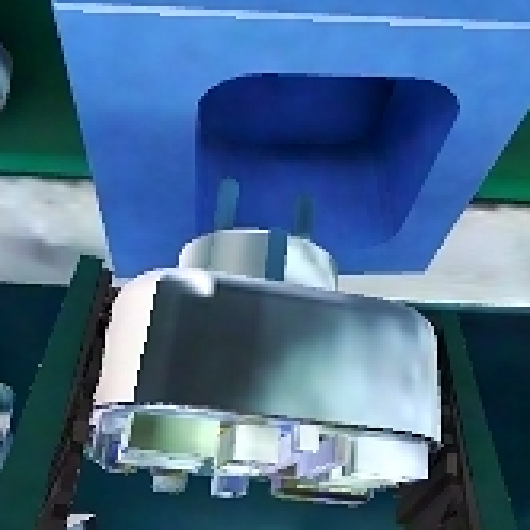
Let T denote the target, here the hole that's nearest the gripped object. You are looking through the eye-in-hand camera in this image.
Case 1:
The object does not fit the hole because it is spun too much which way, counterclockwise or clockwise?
clockwise
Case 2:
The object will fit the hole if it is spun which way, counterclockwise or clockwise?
counterclockwise
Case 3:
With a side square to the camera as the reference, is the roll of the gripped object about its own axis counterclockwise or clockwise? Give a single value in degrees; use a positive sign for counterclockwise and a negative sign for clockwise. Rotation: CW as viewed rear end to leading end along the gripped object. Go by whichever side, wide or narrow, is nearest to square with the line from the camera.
-10
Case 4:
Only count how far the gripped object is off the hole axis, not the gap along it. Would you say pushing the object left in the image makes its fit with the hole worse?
Yes
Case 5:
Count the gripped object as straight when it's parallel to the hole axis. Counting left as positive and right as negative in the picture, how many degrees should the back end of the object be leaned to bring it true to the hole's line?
-8°
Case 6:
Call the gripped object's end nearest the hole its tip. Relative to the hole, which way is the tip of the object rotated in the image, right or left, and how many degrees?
Right, 8 degrees
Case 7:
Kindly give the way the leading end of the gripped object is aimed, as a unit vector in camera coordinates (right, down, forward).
[0.06, -0.81, 0.58]
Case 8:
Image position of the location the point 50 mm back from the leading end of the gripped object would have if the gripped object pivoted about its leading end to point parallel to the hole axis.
(277, 402)
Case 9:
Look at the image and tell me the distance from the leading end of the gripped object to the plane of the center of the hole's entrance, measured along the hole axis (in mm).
2 mm
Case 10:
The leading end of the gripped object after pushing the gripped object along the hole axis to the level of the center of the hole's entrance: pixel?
(268, 180)
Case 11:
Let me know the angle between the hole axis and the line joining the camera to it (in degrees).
59°
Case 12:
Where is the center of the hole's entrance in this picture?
(313, 180)
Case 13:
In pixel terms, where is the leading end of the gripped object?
(268, 186)
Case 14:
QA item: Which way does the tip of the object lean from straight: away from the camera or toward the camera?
The tip leans 2° toward the camera.
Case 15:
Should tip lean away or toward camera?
away
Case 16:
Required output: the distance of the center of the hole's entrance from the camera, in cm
17.0 cm
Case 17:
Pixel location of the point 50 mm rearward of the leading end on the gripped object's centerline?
(243, 405)
